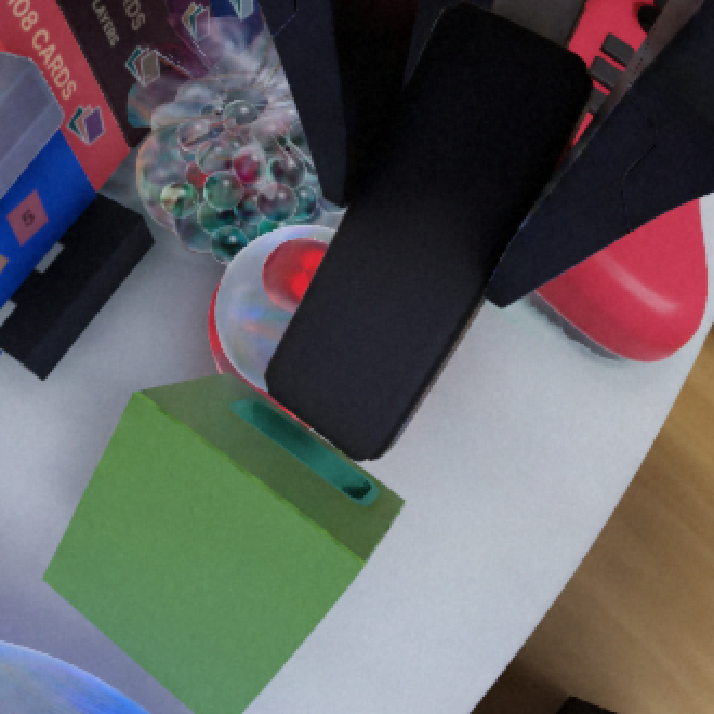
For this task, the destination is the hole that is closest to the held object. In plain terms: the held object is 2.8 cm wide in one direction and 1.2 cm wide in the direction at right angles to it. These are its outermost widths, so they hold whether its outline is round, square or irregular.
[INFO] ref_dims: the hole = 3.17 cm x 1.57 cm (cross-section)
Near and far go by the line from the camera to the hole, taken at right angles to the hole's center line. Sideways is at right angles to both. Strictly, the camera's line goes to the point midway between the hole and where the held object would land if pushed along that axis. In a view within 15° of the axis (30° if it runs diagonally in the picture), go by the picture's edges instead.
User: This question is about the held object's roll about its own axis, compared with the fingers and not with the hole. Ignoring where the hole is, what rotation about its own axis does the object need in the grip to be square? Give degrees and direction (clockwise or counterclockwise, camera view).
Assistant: 6° counterclockwise
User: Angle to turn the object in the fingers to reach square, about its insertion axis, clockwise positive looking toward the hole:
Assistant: -6°
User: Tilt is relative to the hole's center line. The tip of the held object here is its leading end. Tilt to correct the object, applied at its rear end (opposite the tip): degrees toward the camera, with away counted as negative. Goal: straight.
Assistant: -7°
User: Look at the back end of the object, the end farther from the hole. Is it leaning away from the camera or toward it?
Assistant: Toward it
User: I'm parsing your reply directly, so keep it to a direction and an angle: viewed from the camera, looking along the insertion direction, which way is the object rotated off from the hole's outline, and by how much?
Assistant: clockwise 5°
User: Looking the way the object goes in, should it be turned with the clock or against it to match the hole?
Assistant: Against it
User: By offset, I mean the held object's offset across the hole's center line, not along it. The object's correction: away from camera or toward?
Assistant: Away from the camera.
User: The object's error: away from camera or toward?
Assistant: Toward the camera.
